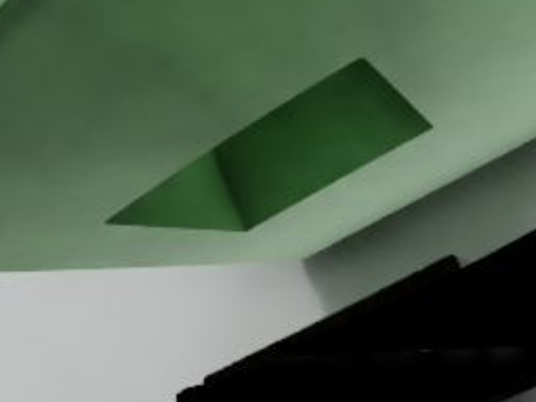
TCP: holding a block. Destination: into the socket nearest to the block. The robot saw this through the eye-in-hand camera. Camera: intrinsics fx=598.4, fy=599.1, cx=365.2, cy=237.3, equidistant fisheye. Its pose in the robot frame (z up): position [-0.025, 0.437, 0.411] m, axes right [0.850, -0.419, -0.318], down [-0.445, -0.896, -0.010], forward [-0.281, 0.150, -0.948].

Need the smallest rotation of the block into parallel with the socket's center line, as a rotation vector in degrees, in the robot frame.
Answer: [0, 0, -1]
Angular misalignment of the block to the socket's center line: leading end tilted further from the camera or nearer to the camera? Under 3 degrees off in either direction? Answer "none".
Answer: none
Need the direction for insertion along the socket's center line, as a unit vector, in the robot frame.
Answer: [0.00, 1.00, 0.00]
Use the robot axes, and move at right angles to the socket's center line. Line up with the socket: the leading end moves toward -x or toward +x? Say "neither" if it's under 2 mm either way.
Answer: +x
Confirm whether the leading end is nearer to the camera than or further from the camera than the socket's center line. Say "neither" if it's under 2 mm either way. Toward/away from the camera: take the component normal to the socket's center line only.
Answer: further
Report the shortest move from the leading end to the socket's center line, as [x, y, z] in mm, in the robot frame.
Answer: [3.0, 0.0, 8.2]
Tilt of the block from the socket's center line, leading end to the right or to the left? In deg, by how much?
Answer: 1 degree left
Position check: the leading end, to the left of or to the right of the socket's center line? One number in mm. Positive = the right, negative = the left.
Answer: 0.1
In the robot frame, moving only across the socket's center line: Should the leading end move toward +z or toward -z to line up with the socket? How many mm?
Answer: 8.2 mm +z
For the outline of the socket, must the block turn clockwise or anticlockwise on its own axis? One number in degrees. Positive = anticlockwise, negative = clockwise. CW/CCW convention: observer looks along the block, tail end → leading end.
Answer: 5
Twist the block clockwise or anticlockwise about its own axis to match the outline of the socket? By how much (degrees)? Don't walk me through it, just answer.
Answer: 5 degrees anticlockwise
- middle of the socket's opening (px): (287, 167)
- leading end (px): (353, 311)
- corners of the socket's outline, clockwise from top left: (101, 223), (362, 56), (434, 127), (246, 231)
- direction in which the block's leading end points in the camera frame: [-0.44, -0.89, 0.15]
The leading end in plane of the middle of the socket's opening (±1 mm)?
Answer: no
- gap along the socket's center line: 16.9 mm
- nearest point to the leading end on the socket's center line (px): (351, 308)
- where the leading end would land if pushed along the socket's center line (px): (297, 186)
